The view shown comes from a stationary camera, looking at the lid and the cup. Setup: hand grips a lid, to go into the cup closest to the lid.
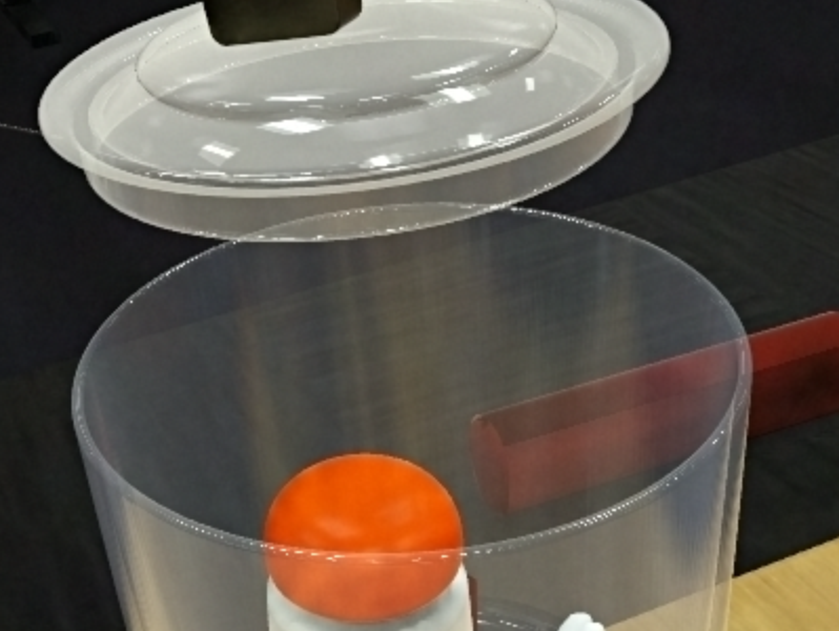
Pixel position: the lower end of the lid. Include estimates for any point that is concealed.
(352, 124)
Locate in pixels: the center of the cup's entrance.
(399, 344)
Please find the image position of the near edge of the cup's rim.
(421, 552)
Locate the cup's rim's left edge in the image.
(84, 370)
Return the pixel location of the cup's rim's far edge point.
(385, 208)
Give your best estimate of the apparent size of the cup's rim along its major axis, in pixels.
652 px
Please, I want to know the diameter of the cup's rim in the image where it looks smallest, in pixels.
343 px
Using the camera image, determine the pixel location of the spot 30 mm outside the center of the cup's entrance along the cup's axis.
(382, 137)
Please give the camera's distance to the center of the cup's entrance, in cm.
18.2 cm
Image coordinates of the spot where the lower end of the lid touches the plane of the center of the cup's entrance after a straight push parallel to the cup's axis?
(361, 222)
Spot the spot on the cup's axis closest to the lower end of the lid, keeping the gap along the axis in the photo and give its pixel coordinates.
(390, 232)
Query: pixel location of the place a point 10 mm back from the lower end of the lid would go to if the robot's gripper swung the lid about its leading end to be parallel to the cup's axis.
(346, 62)
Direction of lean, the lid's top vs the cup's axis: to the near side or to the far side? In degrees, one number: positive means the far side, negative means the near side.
1
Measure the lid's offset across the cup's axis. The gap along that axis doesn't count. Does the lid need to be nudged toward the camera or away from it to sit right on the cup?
Toward it
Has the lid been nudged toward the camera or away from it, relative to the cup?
Away from it
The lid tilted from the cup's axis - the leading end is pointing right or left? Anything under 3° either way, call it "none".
none
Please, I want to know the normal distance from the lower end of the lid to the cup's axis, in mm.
39.3 mm
